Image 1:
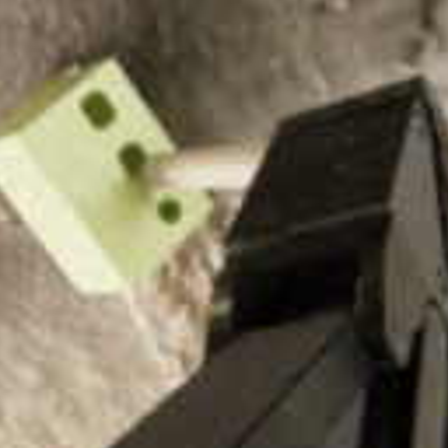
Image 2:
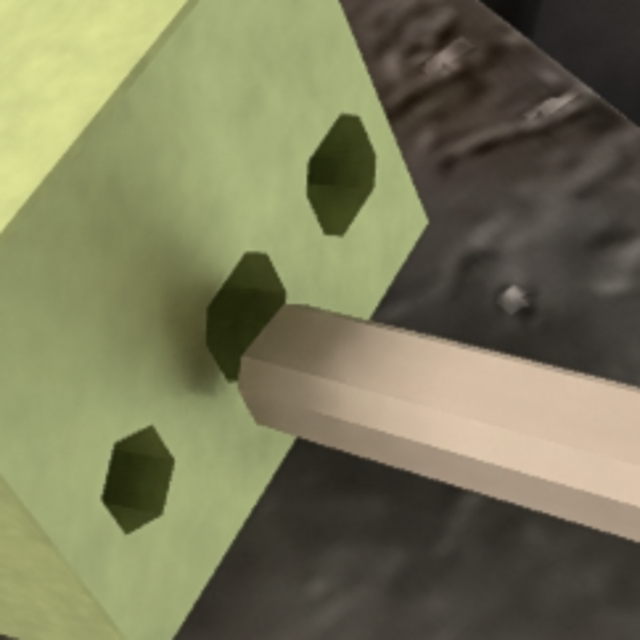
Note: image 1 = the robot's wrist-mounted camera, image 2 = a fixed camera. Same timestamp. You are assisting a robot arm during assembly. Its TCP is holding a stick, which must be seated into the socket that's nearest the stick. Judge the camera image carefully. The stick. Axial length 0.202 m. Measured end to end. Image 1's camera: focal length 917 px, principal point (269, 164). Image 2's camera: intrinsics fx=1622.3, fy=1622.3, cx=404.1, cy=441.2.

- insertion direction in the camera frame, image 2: [-0.85, -0.14, 0.51]
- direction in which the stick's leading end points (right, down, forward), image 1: [-0.72, 0.05, 0.70]
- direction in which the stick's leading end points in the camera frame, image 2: [-0.80, -0.24, 0.55]
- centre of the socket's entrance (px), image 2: (247, 317)
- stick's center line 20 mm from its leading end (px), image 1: (199, 168)
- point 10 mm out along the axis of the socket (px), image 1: (153, 157)
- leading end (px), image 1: (155, 171)
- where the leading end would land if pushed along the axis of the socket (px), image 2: (220, 355)
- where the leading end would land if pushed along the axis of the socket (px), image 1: (143, 174)
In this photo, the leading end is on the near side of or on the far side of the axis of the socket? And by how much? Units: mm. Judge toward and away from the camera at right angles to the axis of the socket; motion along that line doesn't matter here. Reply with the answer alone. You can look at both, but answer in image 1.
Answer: 2 mm to the far side
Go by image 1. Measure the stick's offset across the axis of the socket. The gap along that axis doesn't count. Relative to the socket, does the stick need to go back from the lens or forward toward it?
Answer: Forward toward the lens, 2 mm.
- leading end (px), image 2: (280, 363)
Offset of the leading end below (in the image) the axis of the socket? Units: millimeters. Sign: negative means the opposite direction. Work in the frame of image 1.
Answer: 4
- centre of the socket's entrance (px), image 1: (134, 161)
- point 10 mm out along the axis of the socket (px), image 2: (339, 328)
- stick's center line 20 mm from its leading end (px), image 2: (472, 417)
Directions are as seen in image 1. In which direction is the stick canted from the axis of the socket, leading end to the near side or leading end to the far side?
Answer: near side
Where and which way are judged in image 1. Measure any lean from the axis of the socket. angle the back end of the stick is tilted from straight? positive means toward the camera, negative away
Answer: -4°
